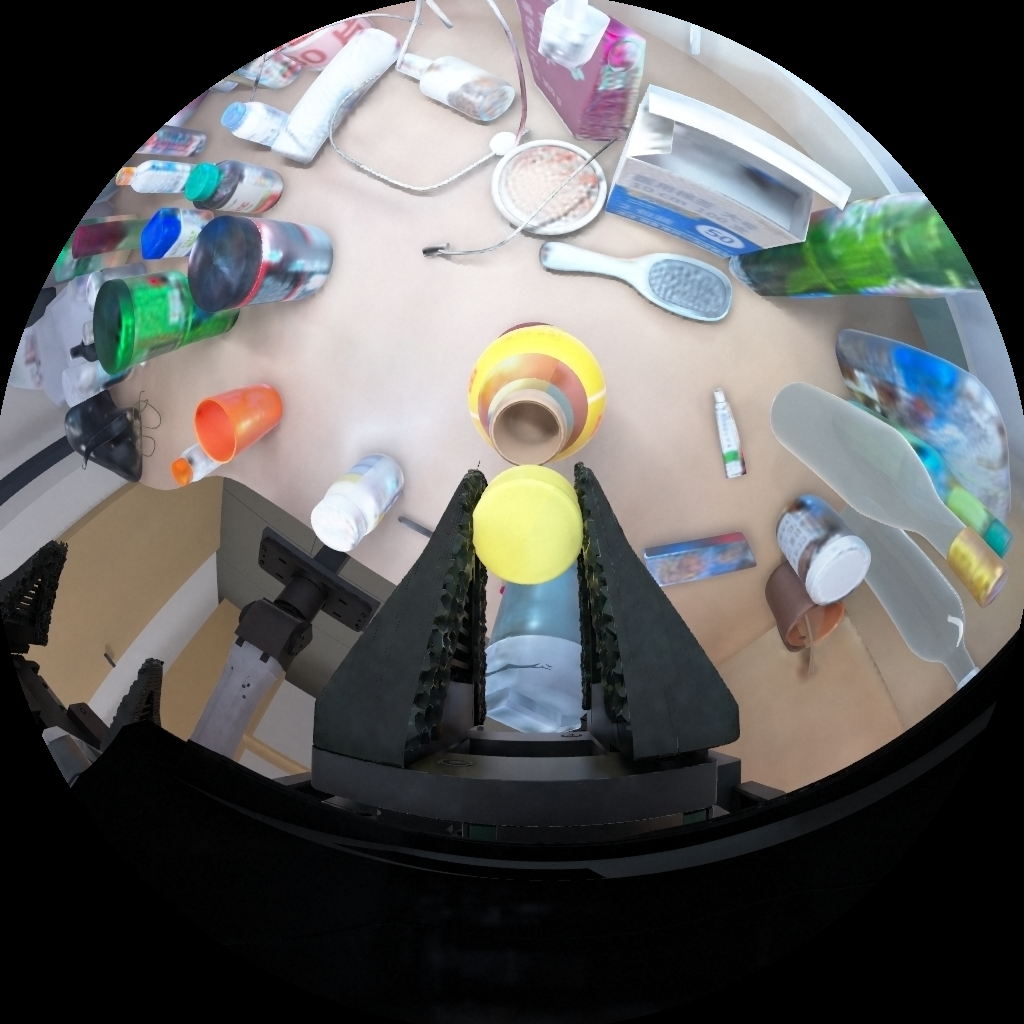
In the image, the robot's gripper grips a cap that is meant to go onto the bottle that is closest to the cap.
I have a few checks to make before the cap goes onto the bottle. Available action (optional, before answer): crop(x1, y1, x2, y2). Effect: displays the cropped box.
crop(380, 350, 620, 590)
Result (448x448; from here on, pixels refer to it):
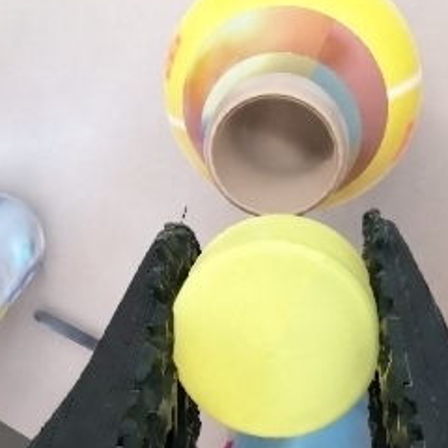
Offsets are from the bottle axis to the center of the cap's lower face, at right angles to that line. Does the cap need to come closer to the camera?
Yes.
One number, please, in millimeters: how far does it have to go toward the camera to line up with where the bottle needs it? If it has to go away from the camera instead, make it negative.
+16.2 mm
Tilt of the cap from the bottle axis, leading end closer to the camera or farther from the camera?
Farther
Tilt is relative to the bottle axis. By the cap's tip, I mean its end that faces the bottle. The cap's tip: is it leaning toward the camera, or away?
away
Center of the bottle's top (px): (274, 156)
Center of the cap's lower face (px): (280, 307)
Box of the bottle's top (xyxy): [205, 89, 343, 219]
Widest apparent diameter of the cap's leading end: 190 px
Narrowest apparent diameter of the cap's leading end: 179 px
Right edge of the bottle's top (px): (342, 170)
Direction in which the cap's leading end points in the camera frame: [0.11, -0.32, 0.94]
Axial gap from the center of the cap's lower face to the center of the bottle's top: 24.3 mm
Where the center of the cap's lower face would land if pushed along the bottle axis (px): (290, 241)
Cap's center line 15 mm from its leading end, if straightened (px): (272, 363)
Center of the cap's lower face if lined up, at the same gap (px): (260, 209)
